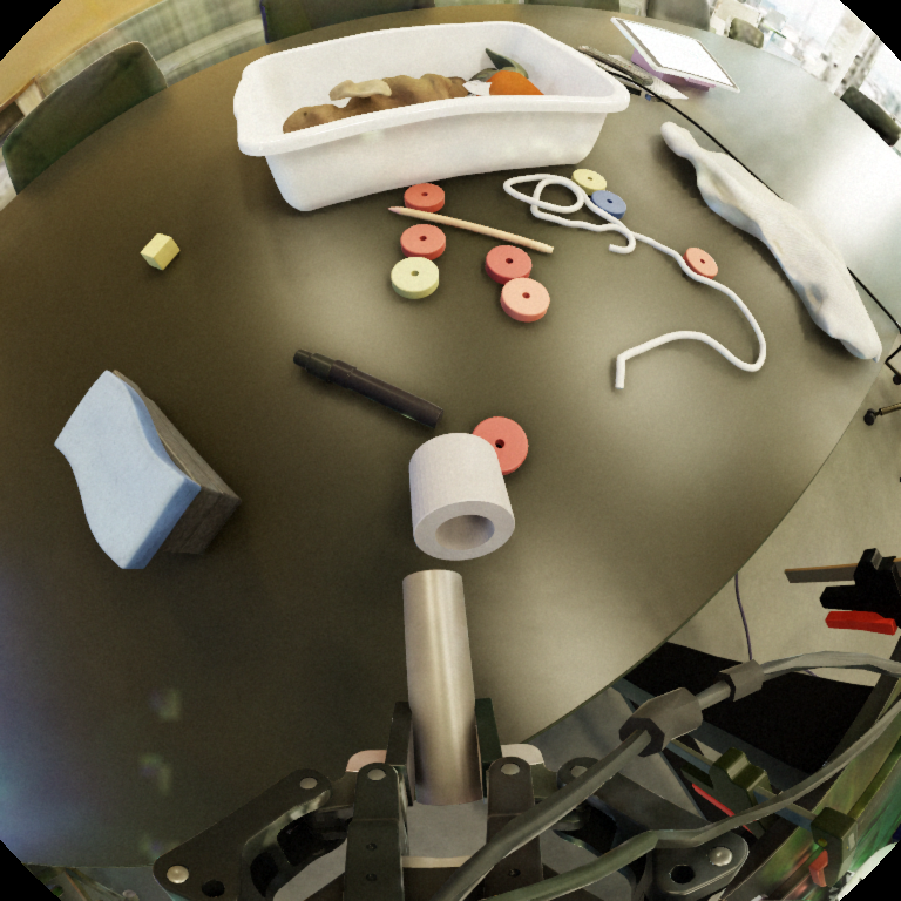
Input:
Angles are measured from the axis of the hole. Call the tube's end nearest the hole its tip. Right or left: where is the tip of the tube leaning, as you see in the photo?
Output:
right
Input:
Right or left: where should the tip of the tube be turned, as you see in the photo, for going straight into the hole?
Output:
left
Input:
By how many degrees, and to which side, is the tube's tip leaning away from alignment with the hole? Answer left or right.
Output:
2 degrees, right
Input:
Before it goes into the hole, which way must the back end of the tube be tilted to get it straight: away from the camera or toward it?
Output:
The back end must be tilted 9° toward the camera.
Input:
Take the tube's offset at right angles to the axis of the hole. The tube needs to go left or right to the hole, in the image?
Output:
Right
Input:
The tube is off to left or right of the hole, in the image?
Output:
Left
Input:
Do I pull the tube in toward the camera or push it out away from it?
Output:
Push it out away from the camera, 3.3 mm.
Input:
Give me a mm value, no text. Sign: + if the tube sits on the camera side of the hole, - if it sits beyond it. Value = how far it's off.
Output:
3.3
